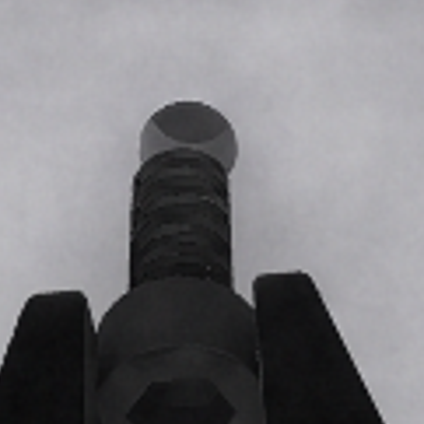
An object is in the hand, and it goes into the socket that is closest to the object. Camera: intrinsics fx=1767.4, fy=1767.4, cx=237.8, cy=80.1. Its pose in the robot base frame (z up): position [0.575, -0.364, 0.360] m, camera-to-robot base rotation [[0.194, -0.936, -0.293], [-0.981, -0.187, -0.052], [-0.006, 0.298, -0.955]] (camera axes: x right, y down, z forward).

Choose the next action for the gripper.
Swing the object's rear end 3 degrees left and 14 degrees to the near side, pivoting on its leading end. Move the object 2.2 mm to the far side. Then slide it straight in.
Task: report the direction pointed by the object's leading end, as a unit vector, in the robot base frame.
[0.24, 0.08, -0.97]
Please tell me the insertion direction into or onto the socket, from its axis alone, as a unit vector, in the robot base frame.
[0.00, 0.00, -1.00]
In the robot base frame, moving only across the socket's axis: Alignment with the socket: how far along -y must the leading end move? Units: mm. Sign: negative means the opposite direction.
0.5
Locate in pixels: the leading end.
[180, 185]
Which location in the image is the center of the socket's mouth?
[187, 148]
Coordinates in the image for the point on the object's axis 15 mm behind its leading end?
[180, 297]
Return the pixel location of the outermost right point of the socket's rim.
[236, 152]
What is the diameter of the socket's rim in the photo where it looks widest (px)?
96
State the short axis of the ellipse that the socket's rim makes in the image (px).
90
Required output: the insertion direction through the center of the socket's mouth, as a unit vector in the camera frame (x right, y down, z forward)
[0.01, -0.30, 0.95]
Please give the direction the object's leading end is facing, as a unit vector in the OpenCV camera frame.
[-0.03, -0.53, 0.85]
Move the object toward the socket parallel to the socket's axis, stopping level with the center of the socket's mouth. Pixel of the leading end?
[187, 125]
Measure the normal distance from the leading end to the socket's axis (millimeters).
2.2
